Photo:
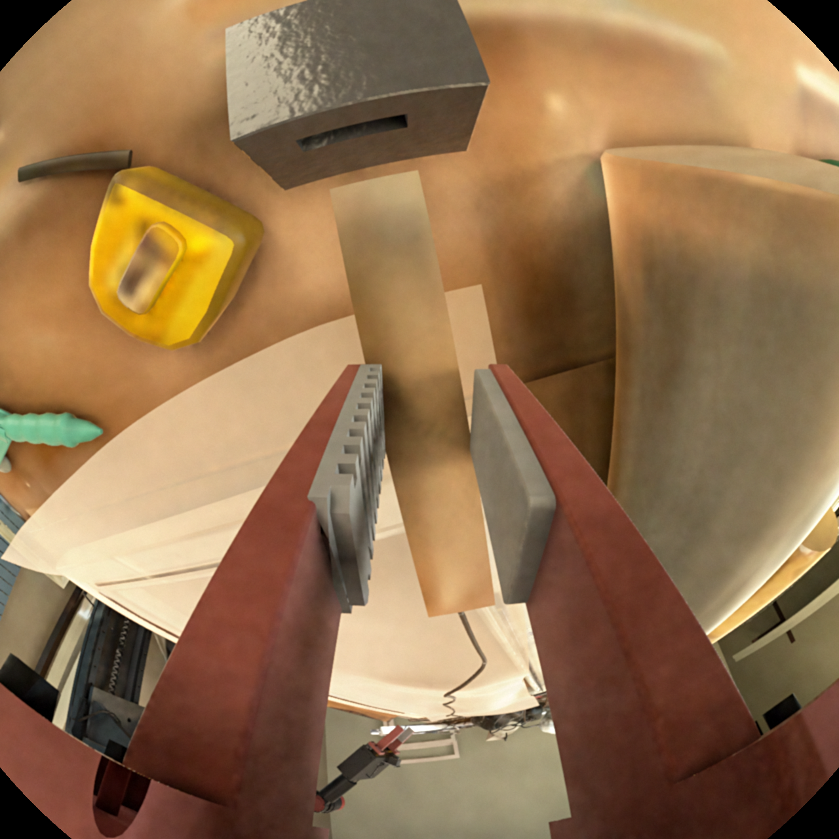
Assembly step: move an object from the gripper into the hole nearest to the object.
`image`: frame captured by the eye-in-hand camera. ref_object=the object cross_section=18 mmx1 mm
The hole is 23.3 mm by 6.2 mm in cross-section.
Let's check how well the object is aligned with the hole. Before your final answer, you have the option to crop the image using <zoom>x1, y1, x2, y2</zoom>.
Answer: <zoom>110, 50, 580, 520</zoom>
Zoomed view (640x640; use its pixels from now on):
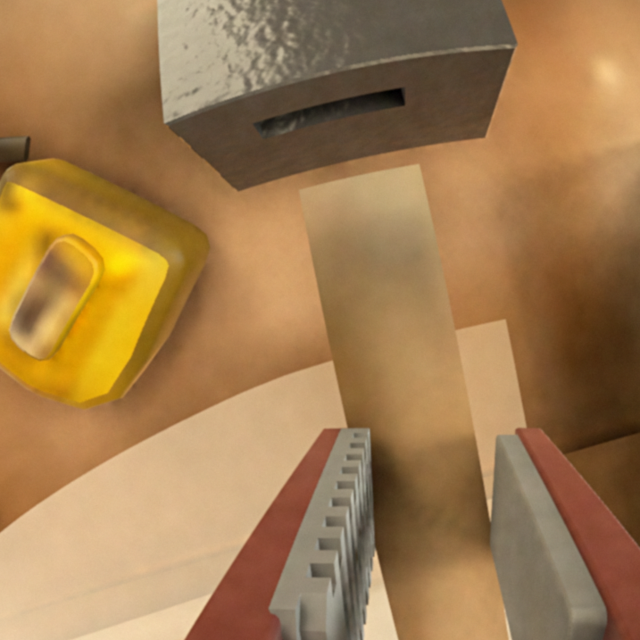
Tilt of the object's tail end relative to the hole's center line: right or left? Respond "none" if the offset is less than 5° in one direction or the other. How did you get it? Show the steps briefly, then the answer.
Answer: Leading end at (358, 176)
50 mm back along its center line: (425, 499)
If it were straight, that would be at (427, 499)
The difference has a component of 1.9 px left
At about 6.66 px/mm, that's 1.9 / 6.66 = 0.3 mm
Its tail end leans asin(0.3 / 50) = 0° that way
Final answer: none
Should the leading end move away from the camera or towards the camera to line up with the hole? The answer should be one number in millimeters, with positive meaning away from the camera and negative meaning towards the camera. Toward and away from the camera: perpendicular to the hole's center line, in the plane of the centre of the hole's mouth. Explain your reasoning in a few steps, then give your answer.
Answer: Leading end at (358, 176), hole at (330, 111)
Gap along the axis ≈ 12.8 mm
Pushed straight in, it lands at (344, 107)
Its miss has a component of 1.0 px towards the camera
Scale that way ≈ 2.99 px/mm
Offset = 1.0 / 2.99 = 0.3 mm
Final answer: 0.3
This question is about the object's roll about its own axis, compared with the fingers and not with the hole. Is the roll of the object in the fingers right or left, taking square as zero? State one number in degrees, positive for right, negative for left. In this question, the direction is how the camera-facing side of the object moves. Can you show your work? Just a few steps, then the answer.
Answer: Across its leading end, its midline runs from (299, 190) to (419, 165)
Square in the fingers, that would run from (299, 191) to (419, 164)
So it's rolled about 1° right
Final answer: 1
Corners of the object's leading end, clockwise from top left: (298, 189), (419, 163), (419, 166), (300, 191)
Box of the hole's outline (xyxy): [252, 86, 405, 139]
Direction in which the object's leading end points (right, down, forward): [-0.20, -0.95, -0.25]
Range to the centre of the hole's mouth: 8.7 cm
